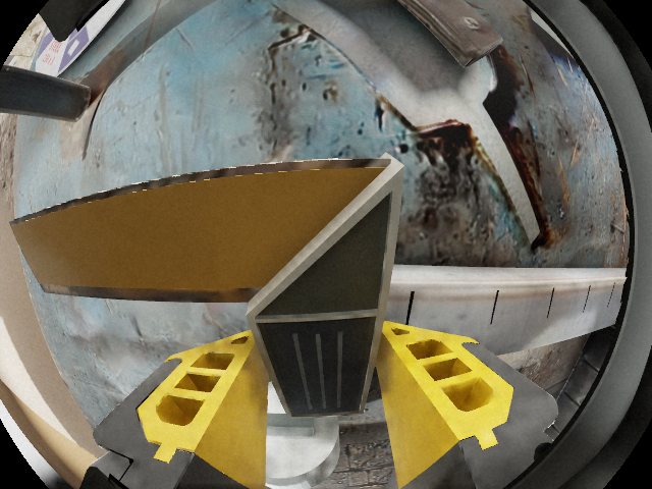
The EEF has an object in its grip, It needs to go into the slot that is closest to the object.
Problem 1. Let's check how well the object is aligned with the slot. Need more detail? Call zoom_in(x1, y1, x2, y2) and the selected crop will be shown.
zoom_in(190, 100, 570, 480)
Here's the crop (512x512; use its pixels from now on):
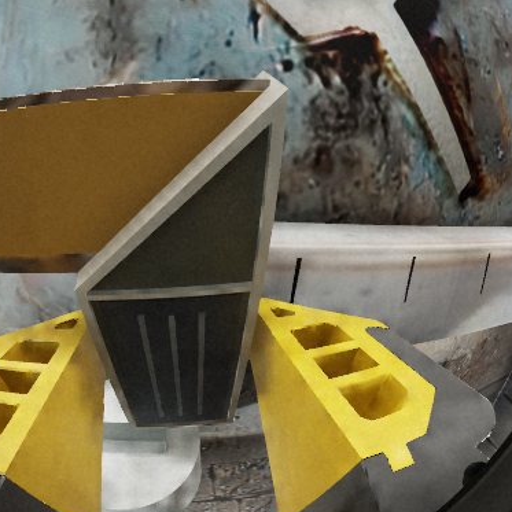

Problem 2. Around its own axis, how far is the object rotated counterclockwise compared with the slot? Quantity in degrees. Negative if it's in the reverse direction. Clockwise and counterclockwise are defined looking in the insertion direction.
2

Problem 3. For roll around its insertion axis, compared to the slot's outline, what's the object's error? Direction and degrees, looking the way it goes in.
Counterclockwise 2°

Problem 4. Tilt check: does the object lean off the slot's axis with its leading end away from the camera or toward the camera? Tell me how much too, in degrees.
8° away

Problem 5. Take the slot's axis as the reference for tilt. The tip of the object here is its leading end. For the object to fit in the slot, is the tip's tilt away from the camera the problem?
Yes
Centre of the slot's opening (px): (119, 437)
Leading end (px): (180, 412)
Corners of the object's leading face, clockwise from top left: (132, 399), (227, 393), (232, 423), (131, 429)
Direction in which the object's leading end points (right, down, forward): [0.03, 0.85, 0.53]
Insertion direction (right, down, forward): [0.06, 0.91, 0.40]
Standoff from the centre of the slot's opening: 21 mm
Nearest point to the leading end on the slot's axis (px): (109, 415)
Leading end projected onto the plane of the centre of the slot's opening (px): (183, 434)
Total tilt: 8°
